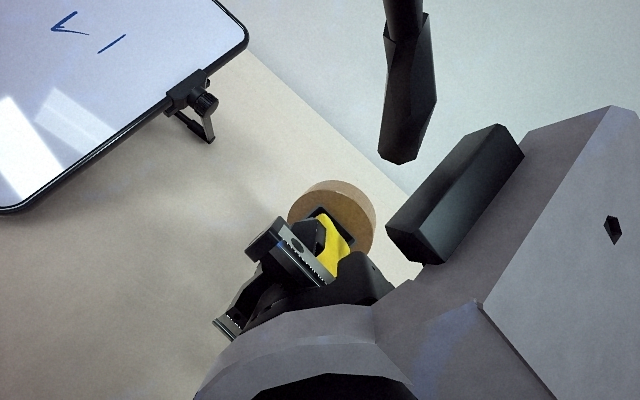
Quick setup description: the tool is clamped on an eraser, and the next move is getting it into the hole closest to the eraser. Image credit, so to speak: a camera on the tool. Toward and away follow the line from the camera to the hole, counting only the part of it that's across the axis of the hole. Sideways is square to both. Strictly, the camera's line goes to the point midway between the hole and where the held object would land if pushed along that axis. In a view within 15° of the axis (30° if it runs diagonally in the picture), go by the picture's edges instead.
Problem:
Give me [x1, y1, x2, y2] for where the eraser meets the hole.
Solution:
[280, 180, 380, 280]
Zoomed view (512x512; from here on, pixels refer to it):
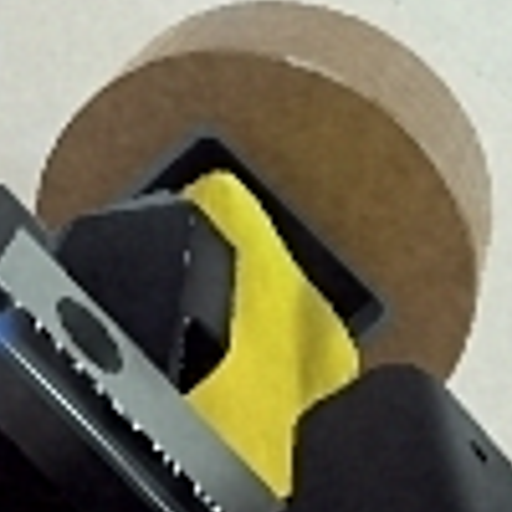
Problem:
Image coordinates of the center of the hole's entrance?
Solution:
(245, 267)
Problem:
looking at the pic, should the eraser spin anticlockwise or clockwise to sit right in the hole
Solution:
anticlockwise
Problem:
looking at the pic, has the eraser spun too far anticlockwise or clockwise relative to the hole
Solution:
clockwise
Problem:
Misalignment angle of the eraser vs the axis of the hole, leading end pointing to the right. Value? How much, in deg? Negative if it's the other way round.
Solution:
-3.4
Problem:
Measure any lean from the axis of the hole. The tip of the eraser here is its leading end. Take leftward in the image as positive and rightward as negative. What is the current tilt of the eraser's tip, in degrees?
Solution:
3.4°
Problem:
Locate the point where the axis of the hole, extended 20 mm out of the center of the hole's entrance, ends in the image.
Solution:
(209, 332)
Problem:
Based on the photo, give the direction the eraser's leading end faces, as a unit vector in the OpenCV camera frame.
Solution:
[0.21, -0.36, 0.91]
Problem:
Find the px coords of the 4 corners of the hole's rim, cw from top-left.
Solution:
(104, 223), (206, 128), (391, 312), (281, 398)
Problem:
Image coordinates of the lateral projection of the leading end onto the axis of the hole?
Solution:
(235, 286)
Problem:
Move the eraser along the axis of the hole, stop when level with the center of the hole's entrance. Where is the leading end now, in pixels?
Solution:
(245, 267)
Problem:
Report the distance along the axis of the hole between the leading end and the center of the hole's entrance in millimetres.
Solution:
6 mm
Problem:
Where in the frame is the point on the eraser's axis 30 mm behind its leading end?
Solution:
(189, 398)
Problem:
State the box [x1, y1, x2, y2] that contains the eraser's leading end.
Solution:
[115, 165, 357, 398]
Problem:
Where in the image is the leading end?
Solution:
(235, 285)
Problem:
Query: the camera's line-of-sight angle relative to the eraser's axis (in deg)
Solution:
30.7°
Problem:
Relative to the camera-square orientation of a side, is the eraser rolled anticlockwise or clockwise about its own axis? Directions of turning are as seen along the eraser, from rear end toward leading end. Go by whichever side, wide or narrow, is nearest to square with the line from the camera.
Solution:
Clockwise
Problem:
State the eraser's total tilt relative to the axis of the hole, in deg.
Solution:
3.6°
